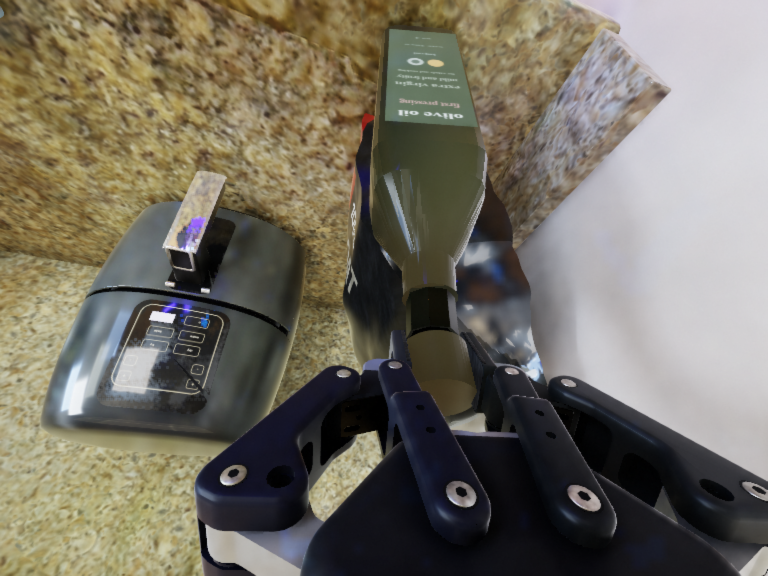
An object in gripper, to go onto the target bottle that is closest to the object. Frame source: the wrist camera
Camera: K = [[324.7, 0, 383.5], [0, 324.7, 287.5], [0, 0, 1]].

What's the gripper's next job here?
Tilt the object's tail end 3° left and 13° to the far side, pivoting on its leading end. Move the object 4 mm to the far side. Then guide it straight on.

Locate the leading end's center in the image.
(433, 350)

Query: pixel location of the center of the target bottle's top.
(432, 337)

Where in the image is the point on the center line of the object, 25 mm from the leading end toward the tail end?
(439, 398)

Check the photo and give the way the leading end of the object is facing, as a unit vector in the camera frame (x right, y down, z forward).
[0.00, -0.68, 0.73]

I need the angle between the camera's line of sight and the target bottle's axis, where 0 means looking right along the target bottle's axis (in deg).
64°

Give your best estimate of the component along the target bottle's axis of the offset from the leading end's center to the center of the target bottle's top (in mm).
9 mm

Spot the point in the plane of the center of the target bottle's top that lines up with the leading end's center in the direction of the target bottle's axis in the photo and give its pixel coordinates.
(432, 333)
